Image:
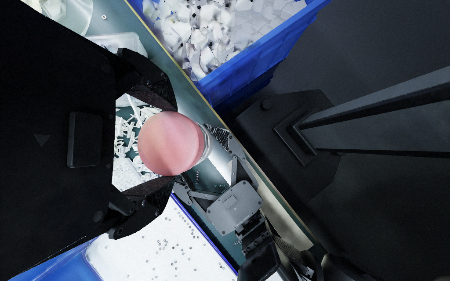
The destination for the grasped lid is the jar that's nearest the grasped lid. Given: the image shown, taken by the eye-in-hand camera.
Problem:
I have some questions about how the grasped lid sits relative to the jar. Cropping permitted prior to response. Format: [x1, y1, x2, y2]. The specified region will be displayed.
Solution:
[130, 90, 250, 210]
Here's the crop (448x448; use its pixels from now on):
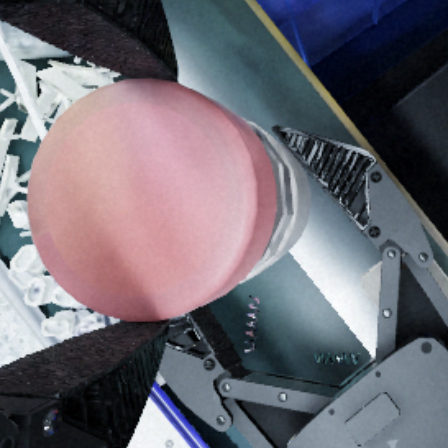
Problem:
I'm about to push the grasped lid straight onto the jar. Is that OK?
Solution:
No. Swing the grasped lid's back end 8° closer to the camera, pivoting on its leading end. Shift the grasped lid 5.1 mm closer to the camera. Then push it straight on.
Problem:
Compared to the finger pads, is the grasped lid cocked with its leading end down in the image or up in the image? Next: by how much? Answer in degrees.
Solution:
0°
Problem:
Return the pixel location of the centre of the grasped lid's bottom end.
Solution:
[173, 199]
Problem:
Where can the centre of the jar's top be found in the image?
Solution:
[192, 199]
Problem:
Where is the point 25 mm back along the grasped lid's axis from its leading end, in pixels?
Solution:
[137, 199]
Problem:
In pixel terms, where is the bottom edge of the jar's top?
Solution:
[186, 295]
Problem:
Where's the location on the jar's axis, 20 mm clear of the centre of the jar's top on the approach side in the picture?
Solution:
[175, 198]
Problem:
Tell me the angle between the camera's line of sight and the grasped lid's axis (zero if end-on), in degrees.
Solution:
26°
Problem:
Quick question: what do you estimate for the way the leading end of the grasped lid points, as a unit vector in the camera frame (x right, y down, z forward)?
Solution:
[0.13, 0.03, 0.99]
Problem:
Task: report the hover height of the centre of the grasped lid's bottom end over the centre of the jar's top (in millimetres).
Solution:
6.5 mm
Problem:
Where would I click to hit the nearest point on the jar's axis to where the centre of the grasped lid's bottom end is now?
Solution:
[187, 199]
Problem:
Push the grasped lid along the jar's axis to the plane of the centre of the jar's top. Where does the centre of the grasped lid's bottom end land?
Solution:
[178, 200]
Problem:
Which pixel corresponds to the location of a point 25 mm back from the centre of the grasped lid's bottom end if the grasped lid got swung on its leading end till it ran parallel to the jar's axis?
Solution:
[148, 198]
